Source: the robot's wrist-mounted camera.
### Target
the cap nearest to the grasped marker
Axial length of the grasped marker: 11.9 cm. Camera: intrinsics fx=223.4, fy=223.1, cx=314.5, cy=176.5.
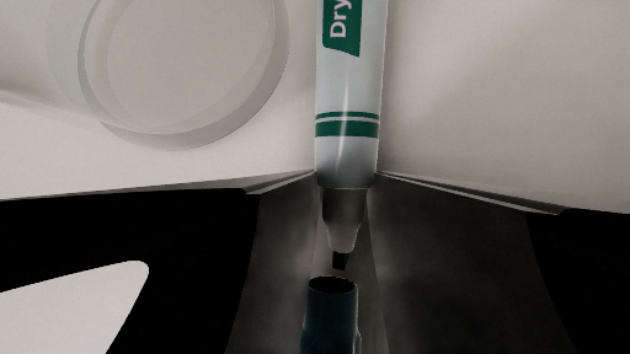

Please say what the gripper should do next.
Tilt the grasped marker's back end 11 degrees further from the camera, pivoting on its leading end. Move the grasped marker 2.2 mm to the left and 3.5 mm nearer to the camera. Then slide it straight in.

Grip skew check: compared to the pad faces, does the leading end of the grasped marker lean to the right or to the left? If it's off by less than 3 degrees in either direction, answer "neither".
neither
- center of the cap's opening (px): [331, 284]
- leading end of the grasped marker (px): [339, 267]
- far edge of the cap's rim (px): [331, 276]
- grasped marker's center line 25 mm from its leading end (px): [343, 178]
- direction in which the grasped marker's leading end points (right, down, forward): [-0.03, 1.00, 0.09]
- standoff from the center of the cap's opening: 3.6 mm
